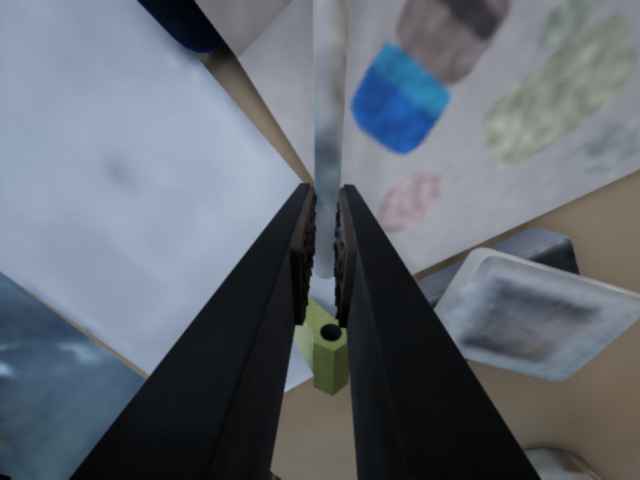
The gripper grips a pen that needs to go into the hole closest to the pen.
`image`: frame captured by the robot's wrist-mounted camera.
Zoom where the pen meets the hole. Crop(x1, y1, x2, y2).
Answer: crop(260, 190, 430, 360)
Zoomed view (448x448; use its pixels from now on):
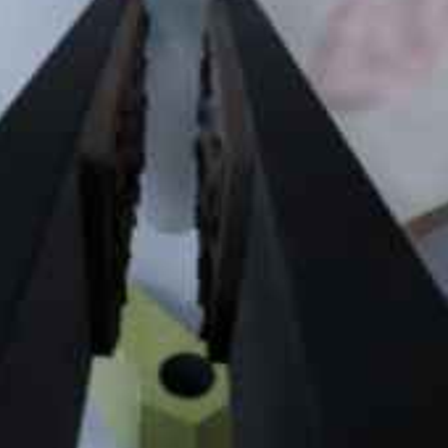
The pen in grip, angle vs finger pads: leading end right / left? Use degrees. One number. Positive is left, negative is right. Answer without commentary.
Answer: -1
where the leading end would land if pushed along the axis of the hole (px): (170, 373)
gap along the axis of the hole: 34.7 mm
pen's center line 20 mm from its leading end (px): (175, 119)
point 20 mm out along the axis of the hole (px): (189, 293)
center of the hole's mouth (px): (187, 374)
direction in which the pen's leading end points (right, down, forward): [-0.01, 0.92, 0.39]
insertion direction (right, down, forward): [0.00, 0.93, 0.37]
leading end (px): (172, 224)
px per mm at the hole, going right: 5.0
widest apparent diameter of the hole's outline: 54 px
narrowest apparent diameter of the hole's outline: 43 px
